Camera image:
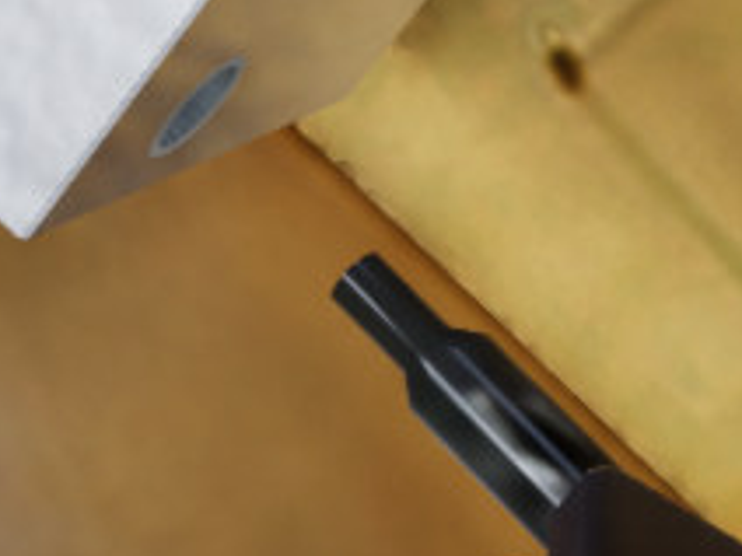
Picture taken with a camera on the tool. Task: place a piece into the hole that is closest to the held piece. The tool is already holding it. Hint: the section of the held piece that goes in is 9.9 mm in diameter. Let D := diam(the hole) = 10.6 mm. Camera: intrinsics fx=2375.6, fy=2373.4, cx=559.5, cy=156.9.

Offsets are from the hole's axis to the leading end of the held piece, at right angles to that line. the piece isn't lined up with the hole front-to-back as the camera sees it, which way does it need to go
back, away from the camera
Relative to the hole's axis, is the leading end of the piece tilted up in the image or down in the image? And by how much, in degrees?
Up, 2.8°
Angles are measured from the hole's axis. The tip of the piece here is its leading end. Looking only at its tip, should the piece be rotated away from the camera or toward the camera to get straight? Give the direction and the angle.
Toward the camera, 9.2°
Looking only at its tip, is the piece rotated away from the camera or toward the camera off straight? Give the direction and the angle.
Away from the camera, 9.2°
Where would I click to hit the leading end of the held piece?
(354, 275)
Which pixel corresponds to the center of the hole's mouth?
(198, 106)
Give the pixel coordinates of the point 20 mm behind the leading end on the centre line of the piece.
(502, 426)
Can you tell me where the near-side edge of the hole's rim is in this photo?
(189, 98)
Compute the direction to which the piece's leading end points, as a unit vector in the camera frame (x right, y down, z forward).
[-0.69, -0.67, 0.26]
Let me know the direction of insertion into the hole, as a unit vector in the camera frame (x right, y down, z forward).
[-0.74, -0.67, 0.10]
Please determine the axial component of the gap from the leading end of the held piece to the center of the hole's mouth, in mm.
23.3 mm
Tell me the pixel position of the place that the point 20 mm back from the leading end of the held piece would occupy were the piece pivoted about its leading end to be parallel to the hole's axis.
(513, 421)
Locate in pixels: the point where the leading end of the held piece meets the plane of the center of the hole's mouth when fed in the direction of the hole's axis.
(172, 108)
